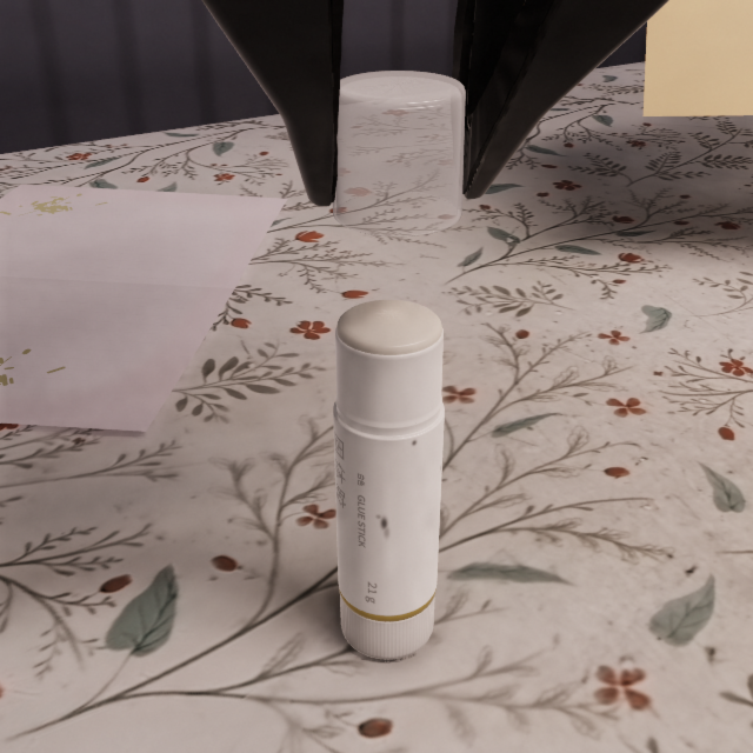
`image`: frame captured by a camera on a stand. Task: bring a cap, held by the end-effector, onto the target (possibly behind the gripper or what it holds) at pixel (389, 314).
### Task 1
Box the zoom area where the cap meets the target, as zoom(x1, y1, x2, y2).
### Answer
zoom(160, 30, 580, 450)
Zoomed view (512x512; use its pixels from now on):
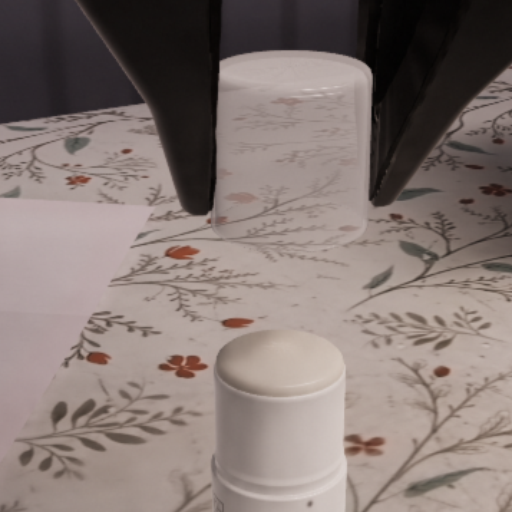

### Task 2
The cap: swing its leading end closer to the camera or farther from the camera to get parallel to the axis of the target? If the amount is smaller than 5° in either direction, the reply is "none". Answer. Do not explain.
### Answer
none

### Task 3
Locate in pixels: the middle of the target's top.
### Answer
(279, 347)

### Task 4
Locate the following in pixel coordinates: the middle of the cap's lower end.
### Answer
(289, 223)

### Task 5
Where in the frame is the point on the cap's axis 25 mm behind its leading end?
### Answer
(290, 69)

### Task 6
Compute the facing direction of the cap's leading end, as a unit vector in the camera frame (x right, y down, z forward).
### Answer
[0.00, 0.86, 0.51]

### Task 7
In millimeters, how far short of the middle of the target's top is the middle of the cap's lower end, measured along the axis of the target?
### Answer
22.5 mm

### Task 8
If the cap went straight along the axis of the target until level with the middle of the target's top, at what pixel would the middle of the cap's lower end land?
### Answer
(287, 345)

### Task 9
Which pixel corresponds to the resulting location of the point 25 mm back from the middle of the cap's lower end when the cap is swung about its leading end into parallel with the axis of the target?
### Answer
(290, 69)
